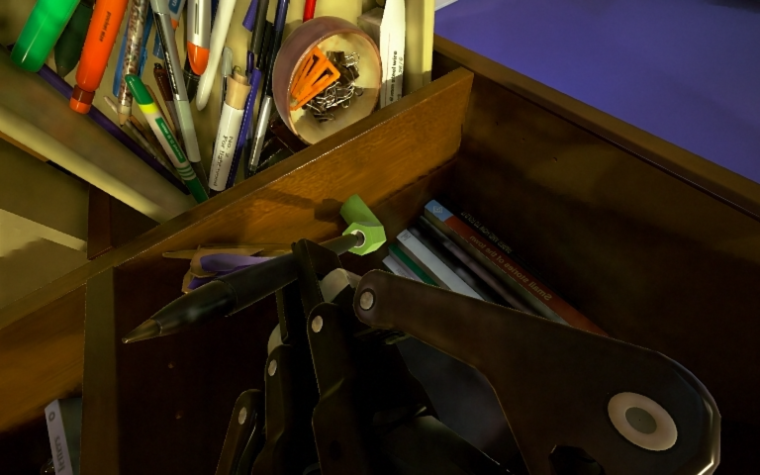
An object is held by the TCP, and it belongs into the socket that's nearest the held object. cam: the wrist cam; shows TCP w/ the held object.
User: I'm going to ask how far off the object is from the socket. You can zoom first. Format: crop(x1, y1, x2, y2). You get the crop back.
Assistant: crop(300, 200, 400, 300)
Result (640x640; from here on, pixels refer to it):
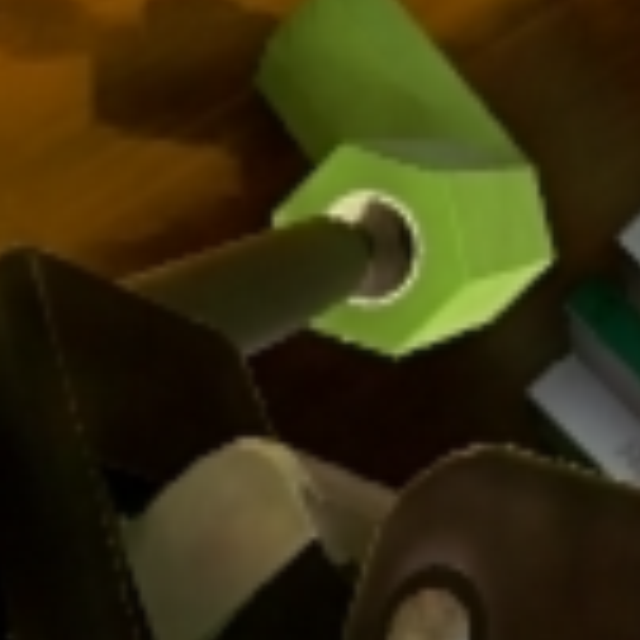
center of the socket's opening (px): (367, 249)
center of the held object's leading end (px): (353, 247)
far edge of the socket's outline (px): (320, 257)
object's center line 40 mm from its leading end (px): (220, 305)
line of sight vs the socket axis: 23 degrees
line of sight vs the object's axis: 20 degrees
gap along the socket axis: 0.008 m
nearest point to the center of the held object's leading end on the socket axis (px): (342, 253)
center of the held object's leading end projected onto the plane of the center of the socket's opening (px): (378, 243)

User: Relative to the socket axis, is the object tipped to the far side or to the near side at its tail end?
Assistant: near side

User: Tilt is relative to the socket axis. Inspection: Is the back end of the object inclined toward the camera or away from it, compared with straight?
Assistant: The back end is inclined 3° toward the camera.

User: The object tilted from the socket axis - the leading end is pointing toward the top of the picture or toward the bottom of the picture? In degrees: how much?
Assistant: up, 5 degrees

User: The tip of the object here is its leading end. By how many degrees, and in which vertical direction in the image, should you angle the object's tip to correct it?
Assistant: 5° down

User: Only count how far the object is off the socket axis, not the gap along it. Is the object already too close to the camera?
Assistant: Yes

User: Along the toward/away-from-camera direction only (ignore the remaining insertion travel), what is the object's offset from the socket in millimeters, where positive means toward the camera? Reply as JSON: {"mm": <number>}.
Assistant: {"mm": 2}
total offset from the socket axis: 0.002 m
